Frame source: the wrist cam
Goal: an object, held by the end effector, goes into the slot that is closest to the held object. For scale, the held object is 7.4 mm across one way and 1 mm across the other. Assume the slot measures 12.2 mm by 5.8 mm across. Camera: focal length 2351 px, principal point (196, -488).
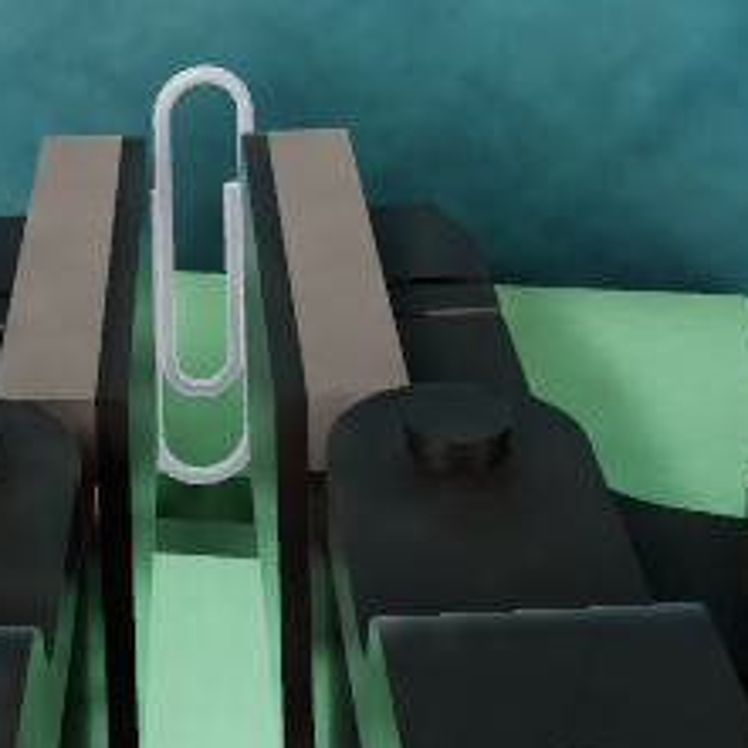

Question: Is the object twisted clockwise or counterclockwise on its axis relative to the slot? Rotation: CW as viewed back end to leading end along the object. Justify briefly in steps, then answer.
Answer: Across its leading end, its midline runs from (161, 487) to (250, 478)
Matched to the slot, that would run from (161, 479) to (250, 485)
So it's rolled about 18° counterclockwise
Final answer: Counterclockwise
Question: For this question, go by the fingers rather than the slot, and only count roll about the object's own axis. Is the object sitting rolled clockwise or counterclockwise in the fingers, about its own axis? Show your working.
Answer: Across its leading end, its midline runs from (161, 487) to (250, 478)
Square in the fingers, that would run from (160, 483) to (250, 481)
So it's rolled about 8° counterclockwise
Final answer: Counterclockwise
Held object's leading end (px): (205, 482)
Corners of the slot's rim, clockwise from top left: (125, 469), (307, 479), (296, 526), (108, 515)
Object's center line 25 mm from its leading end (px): (196, 112)
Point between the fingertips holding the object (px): (200, 328)
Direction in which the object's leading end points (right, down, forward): [0.03, 0.99, 0.11]
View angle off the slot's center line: 62°
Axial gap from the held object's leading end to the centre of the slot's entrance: 0.9 mm
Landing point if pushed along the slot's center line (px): (206, 495)
